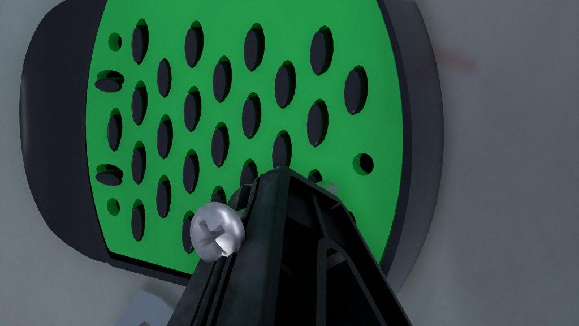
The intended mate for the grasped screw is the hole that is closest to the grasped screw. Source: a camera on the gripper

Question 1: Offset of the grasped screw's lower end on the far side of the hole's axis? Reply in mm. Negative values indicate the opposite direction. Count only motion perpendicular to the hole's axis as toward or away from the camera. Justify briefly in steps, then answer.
Leading end at (327, 191), hole at (363, 164)
Gap along the axis ≈ 19.6 mm
Pushed straight in, it lands at (375, 174)
Its miss has a component of 8.7 px toward the camera
Scale that way ≈ 4.95 px/mm
Offset = 8.7 / 4.95 = 1.8 mm
Final answer: -1.8
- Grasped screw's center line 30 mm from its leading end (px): (215, 235)
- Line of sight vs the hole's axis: 25 deg
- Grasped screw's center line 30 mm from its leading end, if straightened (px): (211, 232)
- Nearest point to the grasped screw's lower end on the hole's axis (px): (312, 179)
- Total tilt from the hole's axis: 1 deg
